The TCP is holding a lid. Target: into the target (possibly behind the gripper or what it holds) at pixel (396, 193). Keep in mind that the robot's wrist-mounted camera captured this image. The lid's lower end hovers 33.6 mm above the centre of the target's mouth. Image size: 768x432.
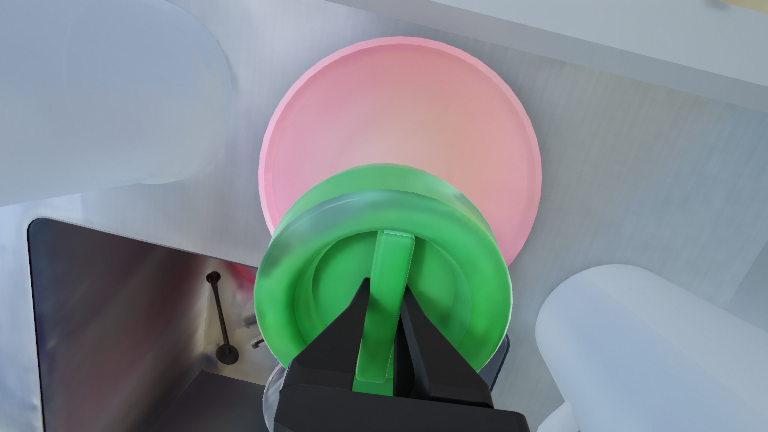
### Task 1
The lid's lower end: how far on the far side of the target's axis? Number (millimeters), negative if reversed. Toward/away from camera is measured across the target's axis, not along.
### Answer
37

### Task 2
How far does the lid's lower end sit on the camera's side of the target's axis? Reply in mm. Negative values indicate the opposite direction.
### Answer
-37

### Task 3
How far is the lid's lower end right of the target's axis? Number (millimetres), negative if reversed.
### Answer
-3

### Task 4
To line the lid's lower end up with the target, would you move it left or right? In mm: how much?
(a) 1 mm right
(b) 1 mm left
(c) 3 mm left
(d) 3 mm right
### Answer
d

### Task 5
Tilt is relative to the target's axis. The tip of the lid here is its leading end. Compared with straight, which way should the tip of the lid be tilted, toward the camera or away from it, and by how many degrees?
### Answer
Away from the camera, 4.3°

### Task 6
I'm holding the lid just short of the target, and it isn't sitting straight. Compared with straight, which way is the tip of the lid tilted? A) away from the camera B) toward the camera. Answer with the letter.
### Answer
B

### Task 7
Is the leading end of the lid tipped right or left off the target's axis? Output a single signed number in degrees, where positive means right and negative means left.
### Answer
-3.3
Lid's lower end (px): (383, 260)
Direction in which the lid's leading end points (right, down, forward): [0.01, -0.35, 0.94]
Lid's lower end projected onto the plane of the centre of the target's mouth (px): (386, 241)
